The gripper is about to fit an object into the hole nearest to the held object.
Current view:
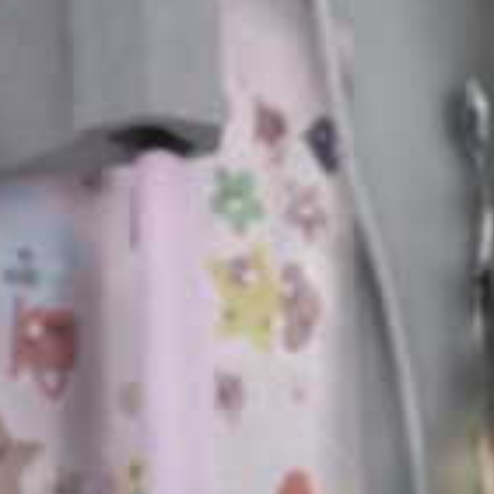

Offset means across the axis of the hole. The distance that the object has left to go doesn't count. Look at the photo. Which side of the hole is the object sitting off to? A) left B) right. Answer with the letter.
B
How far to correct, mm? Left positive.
2.7 mm
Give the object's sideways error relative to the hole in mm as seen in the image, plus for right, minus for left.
+2.7 mm
